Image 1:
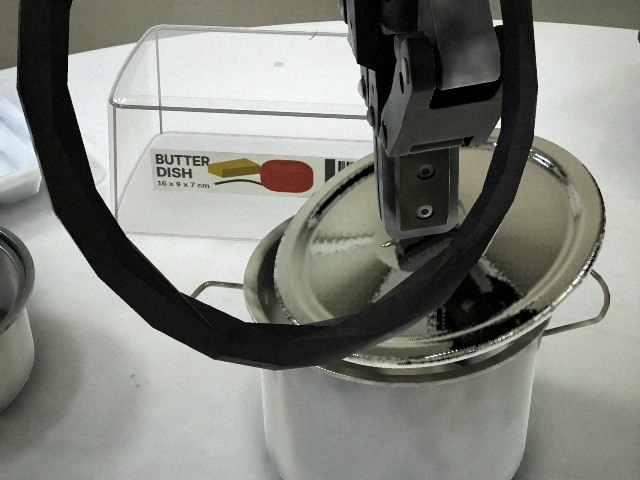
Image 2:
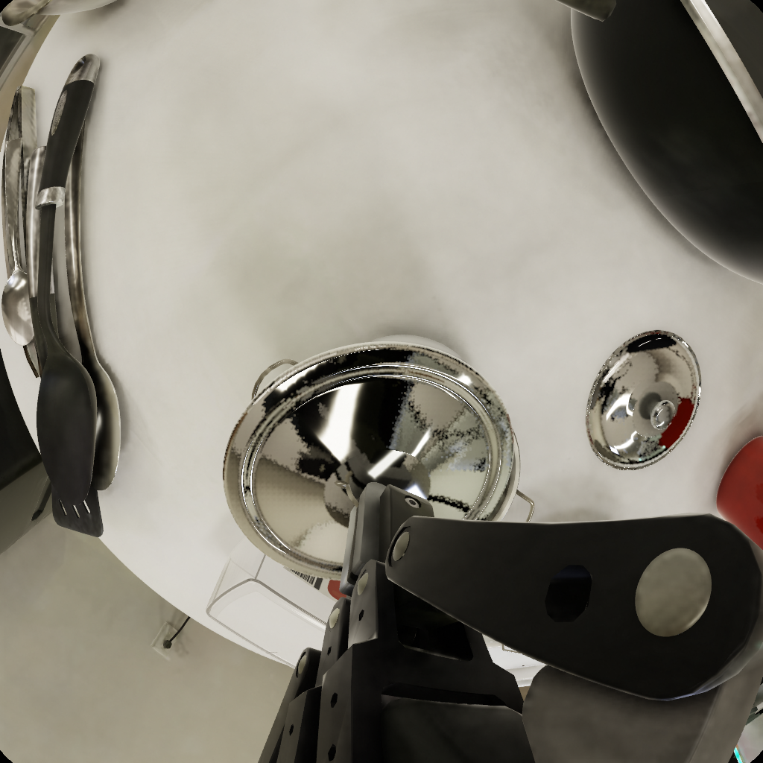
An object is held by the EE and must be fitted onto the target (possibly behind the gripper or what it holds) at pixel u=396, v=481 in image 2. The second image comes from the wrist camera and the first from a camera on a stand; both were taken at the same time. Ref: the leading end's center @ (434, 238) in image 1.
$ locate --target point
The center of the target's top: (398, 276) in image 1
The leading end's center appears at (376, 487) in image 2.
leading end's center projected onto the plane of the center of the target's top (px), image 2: (381, 461)
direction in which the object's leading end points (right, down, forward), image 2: [-0.19, -0.39, 0.90]

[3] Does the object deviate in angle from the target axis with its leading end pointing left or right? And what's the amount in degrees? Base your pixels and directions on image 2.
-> left, 17°

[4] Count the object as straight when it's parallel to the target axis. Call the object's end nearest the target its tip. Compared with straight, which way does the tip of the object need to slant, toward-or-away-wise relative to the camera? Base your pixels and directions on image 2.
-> Away from the camera

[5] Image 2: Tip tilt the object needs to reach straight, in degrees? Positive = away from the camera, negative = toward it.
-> +3°
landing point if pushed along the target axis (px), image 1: (431, 283)
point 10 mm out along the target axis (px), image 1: (399, 250)

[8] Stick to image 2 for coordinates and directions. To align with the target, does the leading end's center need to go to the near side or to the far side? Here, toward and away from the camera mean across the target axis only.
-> far side

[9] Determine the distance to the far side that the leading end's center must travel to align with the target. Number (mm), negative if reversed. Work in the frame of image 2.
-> 8
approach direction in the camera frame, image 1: [0.02, 0.81, 0.58]

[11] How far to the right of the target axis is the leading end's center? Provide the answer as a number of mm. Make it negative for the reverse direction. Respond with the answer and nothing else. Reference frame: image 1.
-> 10

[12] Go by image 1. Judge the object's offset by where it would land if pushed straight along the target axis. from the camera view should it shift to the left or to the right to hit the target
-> to the left
